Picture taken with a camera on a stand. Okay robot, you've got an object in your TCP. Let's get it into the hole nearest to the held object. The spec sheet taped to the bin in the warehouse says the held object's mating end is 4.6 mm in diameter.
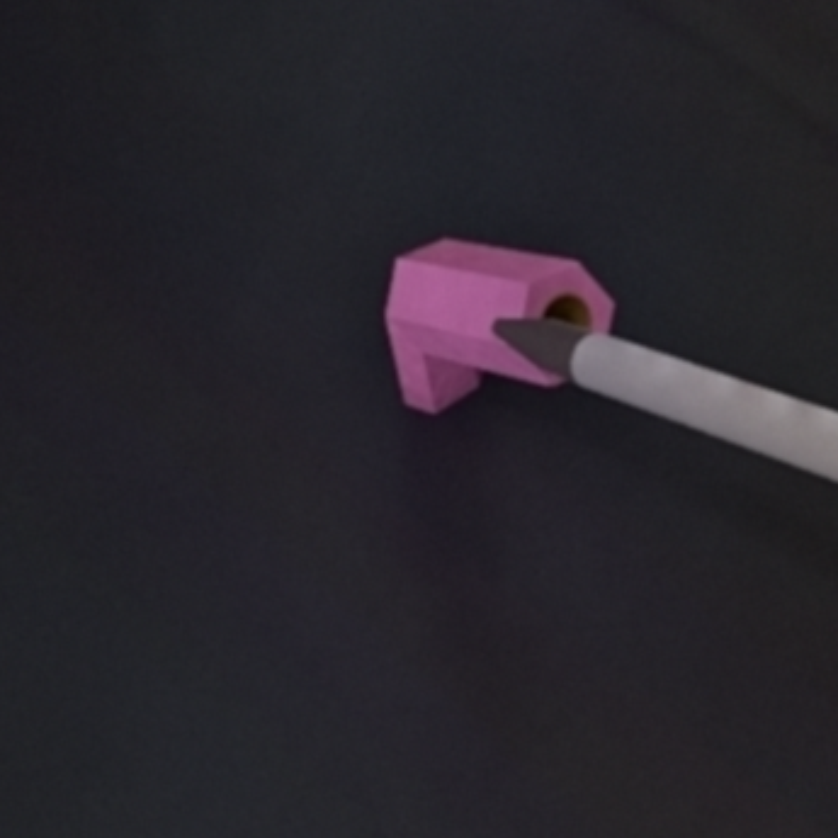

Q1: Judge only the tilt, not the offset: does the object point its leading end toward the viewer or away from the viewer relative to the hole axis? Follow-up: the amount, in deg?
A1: 5° toward

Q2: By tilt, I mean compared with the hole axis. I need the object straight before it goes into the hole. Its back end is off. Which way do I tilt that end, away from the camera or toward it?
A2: Toward the camera.

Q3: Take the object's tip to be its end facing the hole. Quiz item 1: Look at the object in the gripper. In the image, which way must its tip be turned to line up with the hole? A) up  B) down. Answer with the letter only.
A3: B

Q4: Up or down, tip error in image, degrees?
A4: Up 4°

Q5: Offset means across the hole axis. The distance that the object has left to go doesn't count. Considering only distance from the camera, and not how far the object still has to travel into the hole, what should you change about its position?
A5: Move it farther from the camera

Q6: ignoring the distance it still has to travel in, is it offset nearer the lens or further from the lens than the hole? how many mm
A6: nearer the lens, 9.1 mm
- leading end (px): [495, 325]
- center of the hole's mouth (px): [565, 324]
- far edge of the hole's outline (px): [588, 330]
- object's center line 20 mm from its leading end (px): [644, 378]
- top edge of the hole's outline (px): [572, 295]
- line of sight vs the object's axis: 39°
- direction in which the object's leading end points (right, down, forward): [-0.66, -0.28, 0.70]
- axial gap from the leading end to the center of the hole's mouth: 2.2 mm
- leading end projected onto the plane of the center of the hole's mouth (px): [481, 322]
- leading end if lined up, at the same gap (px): [580, 327]
